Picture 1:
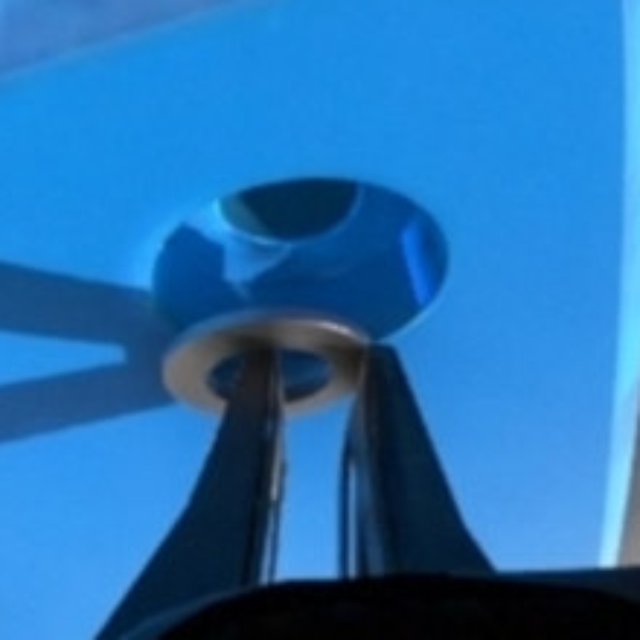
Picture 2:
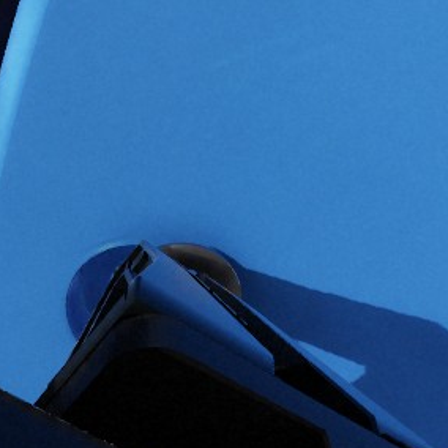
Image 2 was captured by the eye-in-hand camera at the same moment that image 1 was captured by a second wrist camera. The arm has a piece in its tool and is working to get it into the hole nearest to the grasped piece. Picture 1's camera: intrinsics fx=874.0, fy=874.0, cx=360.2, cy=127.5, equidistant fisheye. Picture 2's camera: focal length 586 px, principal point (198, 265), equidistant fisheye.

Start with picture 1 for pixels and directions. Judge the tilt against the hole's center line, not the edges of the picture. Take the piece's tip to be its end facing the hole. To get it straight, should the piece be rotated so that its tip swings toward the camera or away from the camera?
Away from the camera
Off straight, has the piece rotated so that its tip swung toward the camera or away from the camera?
Toward the camera
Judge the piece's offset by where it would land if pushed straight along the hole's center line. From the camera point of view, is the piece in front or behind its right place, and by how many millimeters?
Behind, 12.8 mm
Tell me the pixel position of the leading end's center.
(268, 361)
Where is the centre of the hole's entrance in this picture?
(301, 283)
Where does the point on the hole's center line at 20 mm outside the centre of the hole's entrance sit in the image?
(321, 413)
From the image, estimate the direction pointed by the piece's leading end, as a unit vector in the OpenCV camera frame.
[-0.14, -0.72, 0.68]
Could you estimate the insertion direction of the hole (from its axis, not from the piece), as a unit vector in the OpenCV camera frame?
[-0.16, -0.68, 0.72]
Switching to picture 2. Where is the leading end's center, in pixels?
(182, 296)
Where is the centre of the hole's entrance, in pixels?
(139, 314)
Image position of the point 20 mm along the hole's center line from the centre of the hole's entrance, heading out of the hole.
(128, 356)
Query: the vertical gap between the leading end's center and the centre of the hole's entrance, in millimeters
3.7 mm
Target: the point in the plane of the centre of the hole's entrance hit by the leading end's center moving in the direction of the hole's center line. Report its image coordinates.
(183, 290)
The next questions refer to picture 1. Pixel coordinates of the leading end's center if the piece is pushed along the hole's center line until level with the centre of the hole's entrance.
(265, 339)
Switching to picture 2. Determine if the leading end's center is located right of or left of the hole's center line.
Right
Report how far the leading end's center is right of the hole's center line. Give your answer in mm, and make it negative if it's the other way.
+10.0
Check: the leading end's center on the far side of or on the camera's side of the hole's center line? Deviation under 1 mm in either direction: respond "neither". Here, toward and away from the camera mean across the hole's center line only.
Camera's side
